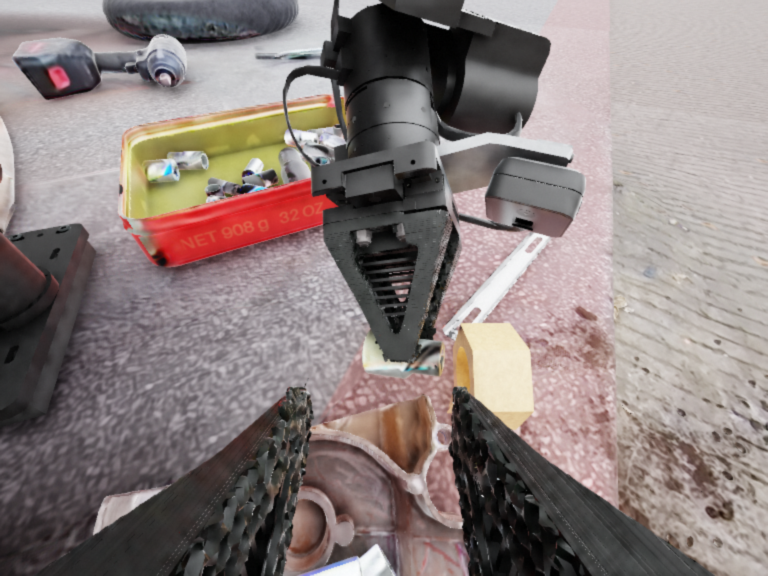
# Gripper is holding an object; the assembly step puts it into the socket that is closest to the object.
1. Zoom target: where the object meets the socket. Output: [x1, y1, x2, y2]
[320, 240, 500, 420]
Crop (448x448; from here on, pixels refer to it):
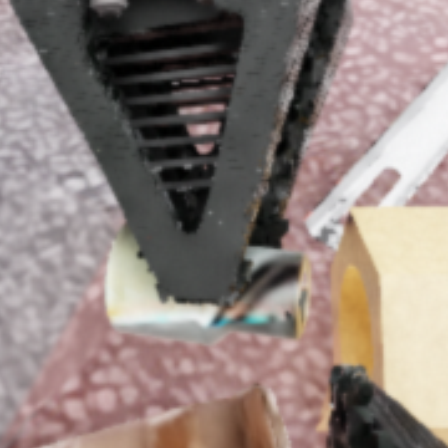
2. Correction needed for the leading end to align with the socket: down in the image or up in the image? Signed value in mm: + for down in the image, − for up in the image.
8.9
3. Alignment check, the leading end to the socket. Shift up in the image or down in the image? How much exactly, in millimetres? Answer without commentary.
8.9 mm down
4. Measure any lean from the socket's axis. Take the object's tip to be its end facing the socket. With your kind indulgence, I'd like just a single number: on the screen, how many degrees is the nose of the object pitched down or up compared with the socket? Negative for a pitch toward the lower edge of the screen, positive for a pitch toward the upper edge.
-7°
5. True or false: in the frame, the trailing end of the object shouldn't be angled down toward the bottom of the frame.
False
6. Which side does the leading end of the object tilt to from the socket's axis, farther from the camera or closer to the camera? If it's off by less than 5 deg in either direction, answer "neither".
closer
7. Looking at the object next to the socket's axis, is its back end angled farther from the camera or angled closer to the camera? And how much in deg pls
19 deg farther
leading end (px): (303, 295)
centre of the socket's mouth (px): (354, 337)
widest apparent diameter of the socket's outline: 147 px
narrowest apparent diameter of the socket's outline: 32 px
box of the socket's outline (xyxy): [339, 265, 372, 412]
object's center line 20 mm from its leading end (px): (217, 285)
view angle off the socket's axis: 77 deg
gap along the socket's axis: 11.0 mm
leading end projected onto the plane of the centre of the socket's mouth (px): (353, 295)
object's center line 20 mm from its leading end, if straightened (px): (214, 296)
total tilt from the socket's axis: 20 deg
